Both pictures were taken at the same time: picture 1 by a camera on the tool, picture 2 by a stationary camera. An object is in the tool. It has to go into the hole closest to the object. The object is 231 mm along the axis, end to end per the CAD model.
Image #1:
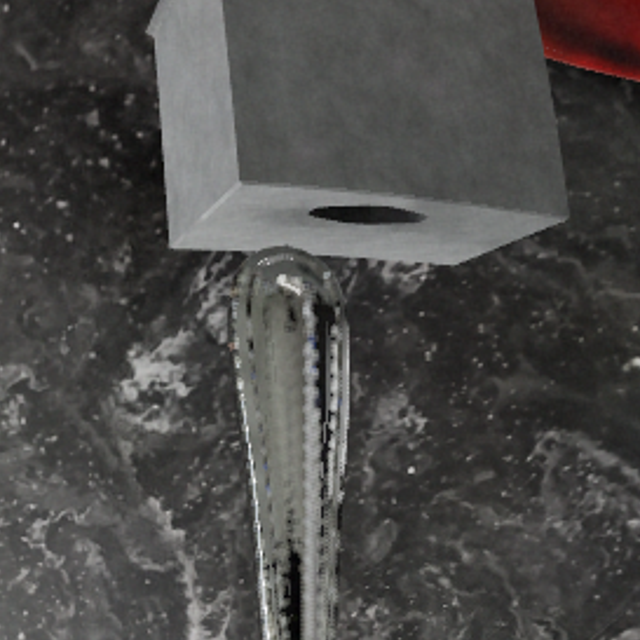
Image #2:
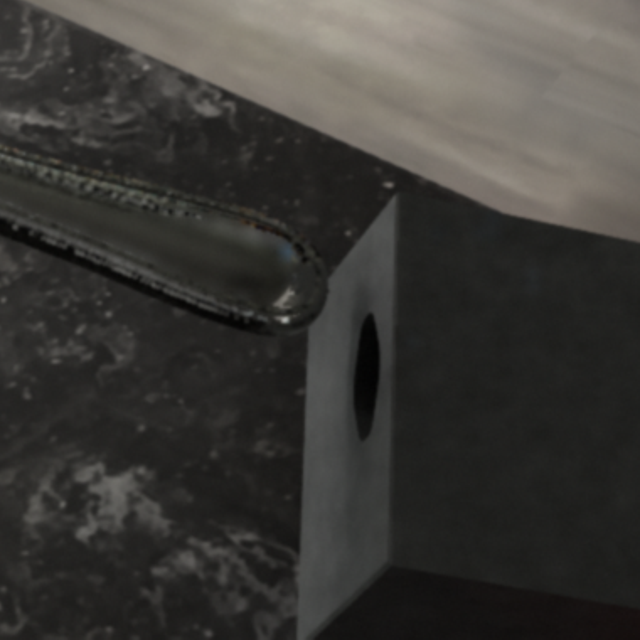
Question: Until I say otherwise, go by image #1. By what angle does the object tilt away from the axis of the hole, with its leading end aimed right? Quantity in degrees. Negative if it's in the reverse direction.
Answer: 0

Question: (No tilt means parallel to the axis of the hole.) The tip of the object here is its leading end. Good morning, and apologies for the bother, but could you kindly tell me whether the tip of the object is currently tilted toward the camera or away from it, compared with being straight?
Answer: Away

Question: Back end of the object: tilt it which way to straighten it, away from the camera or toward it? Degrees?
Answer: Away from the camera, 7°
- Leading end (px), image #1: x=284, y=248
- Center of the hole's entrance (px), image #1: x=369, y=215
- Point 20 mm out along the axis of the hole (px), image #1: x=378, y=321
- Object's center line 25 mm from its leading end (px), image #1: x=291, y=381
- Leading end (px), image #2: x=325, y=295
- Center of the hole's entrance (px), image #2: x=366, y=376
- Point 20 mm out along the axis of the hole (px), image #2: x=251, y=354
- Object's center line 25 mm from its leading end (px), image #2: x=190, y=251
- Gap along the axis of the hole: 6 mm
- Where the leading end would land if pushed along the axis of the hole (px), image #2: x=360, y=302
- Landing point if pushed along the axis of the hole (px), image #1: x=281, y=214

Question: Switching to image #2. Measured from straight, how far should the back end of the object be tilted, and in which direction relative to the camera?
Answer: 4°, away from the camera

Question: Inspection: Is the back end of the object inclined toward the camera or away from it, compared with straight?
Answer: The back end is inclined 4° toward the camera.
